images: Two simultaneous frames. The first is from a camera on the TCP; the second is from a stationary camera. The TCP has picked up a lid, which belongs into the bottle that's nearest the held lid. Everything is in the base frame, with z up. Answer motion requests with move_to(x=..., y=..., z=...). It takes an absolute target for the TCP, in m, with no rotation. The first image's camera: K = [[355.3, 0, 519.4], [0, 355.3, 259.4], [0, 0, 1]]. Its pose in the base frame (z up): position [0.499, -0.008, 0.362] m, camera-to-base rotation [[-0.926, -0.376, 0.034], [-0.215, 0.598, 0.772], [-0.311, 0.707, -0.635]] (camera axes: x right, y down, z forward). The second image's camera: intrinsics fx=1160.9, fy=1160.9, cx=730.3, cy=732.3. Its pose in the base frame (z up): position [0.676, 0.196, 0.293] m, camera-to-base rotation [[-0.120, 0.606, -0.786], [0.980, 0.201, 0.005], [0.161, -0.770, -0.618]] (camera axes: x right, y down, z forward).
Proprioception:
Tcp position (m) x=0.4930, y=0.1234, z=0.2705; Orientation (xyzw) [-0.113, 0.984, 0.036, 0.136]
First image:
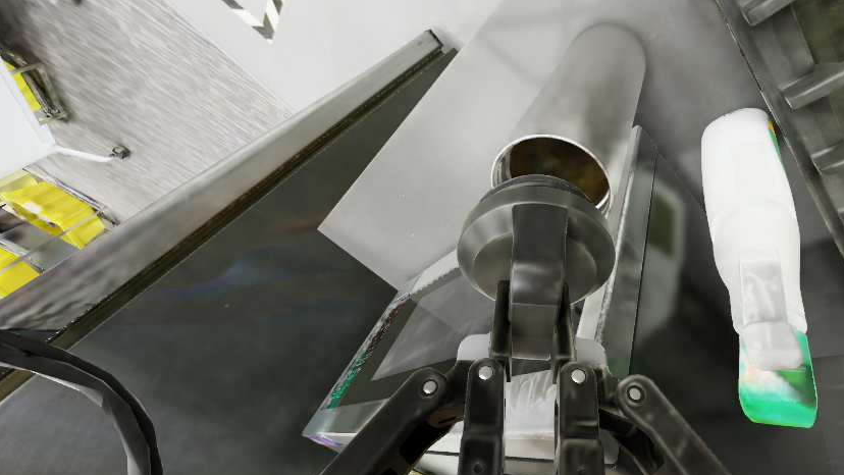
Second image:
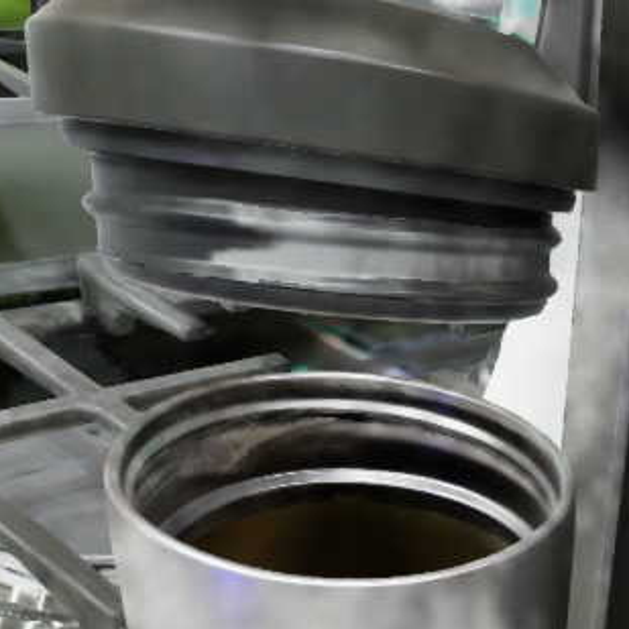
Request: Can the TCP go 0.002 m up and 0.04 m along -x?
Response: move_to(x=0.4530, y=0.1234, z=0.2725)
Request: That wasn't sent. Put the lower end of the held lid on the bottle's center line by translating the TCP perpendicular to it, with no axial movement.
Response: move_to(x=0.4932, y=0.1245, z=0.2705)
